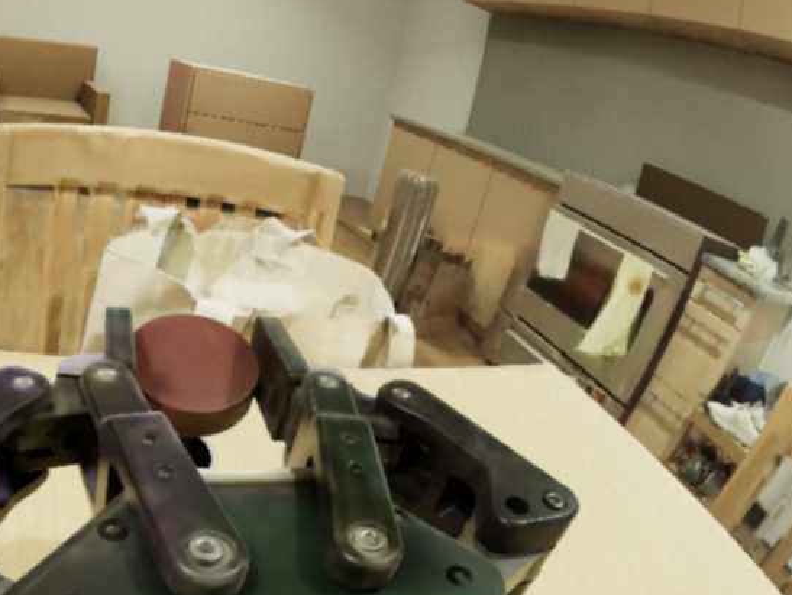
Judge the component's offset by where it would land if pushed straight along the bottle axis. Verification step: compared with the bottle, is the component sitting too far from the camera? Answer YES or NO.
NO
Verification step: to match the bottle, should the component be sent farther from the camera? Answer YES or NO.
YES
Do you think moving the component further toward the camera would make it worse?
Yes
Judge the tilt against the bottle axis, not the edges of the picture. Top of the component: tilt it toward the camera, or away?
Away
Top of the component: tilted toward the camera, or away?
Toward
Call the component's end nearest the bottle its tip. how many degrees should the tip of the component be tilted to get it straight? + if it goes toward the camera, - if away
+13.7°
